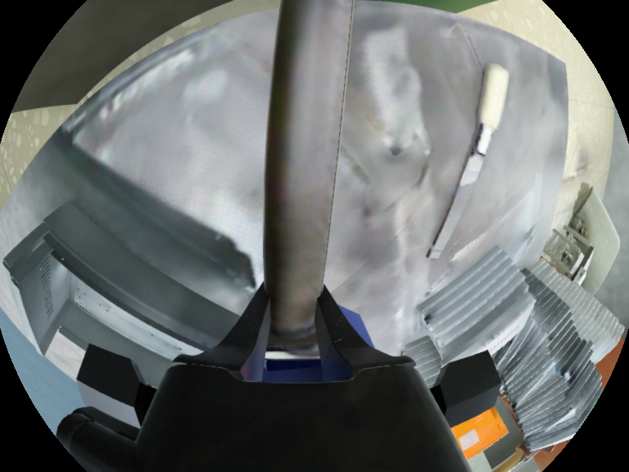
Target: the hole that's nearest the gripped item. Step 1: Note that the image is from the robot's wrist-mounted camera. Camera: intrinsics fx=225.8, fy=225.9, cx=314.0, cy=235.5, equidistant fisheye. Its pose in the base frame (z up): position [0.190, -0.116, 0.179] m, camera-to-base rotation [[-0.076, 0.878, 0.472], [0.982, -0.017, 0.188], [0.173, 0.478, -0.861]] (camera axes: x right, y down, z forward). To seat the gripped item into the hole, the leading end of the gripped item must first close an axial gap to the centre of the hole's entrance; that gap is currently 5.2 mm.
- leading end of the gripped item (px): [299, 346]
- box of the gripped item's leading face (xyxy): [259, 331, 340, 360]
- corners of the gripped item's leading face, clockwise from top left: [261, 332], [335, 331], [340, 358], [259, 360]
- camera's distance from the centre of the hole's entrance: 18.3 cm
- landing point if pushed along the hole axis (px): [299, 350]
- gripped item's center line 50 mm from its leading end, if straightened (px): [301, 301]
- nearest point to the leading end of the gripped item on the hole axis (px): [306, 347]
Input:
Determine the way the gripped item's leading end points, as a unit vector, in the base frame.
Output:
[1.00, 0.02, -0.09]
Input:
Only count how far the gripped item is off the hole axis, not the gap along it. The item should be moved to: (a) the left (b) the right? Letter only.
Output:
b
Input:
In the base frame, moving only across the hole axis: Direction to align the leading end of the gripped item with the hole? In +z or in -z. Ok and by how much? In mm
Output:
+z, 1 mm
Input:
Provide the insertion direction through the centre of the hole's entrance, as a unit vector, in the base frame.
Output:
[1.00, 0.00, 0.00]
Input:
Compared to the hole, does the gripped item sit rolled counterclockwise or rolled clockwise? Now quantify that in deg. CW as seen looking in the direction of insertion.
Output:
clockwise, 5.6°
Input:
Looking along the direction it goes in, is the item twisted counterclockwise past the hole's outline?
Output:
No.
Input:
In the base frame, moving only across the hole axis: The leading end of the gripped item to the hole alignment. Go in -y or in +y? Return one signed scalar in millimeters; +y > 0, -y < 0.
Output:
6
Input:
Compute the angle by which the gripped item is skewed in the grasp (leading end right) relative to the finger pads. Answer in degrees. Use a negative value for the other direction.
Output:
1.1
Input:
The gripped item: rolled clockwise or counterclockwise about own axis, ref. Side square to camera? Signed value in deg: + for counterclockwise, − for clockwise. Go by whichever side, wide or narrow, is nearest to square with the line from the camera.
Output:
5.1
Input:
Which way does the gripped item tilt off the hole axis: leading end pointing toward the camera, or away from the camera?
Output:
away
